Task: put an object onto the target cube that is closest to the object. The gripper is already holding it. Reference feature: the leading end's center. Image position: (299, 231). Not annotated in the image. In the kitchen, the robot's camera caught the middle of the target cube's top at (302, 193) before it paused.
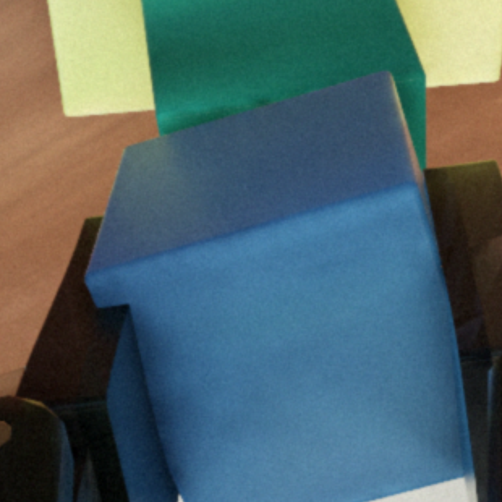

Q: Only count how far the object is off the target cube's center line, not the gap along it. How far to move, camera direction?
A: 2 mm away from the camera.

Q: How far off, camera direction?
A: 2 mm too close to the camera.

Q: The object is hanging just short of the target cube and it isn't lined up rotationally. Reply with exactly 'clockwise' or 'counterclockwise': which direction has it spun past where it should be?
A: counterclockwise

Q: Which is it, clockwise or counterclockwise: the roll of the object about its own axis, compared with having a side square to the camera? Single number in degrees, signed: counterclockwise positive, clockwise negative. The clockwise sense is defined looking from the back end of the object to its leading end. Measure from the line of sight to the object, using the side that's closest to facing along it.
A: 17

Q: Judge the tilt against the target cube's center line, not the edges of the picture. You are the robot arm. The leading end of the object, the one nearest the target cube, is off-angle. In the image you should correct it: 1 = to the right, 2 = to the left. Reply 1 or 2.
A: 2

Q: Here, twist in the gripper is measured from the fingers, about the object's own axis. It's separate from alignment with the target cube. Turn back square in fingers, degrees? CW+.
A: +9°

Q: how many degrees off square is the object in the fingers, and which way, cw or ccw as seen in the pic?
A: 9° ccw

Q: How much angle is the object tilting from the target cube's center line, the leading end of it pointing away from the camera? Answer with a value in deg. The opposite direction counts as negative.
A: 19

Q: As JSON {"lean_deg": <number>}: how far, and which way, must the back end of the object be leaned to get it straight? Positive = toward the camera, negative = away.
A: {"lean_deg": -19}
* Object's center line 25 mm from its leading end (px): (300, 354)
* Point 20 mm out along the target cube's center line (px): (334, 323)
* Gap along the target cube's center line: 8 mm
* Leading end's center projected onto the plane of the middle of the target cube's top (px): (287, 181)
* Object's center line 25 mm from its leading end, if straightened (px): (342, 414)
